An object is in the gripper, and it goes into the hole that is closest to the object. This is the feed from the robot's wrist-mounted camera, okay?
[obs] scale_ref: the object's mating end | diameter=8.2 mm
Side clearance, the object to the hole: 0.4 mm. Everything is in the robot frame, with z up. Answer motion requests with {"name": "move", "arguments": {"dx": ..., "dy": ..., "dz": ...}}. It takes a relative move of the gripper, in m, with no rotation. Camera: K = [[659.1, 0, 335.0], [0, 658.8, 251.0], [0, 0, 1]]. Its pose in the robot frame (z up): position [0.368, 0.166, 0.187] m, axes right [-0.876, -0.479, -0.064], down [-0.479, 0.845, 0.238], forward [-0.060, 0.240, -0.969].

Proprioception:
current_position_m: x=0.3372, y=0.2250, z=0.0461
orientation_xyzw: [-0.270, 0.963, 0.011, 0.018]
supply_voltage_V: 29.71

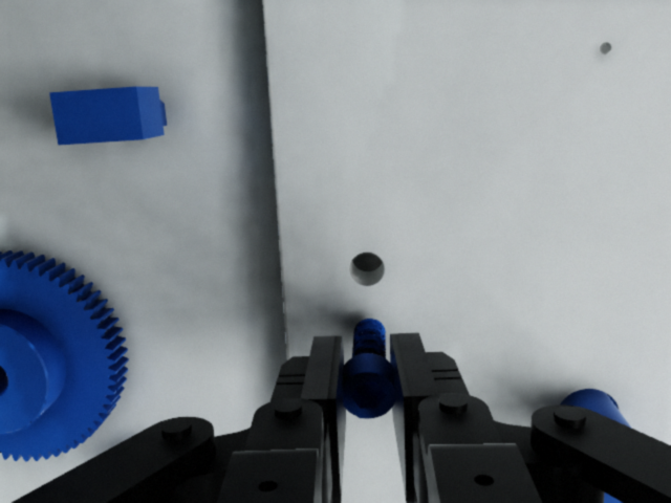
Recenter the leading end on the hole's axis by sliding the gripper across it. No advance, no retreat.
{"name": "move", "arguments": {"dx": 0.0085, "dy": -0.0135, "dz": 0.0000}}
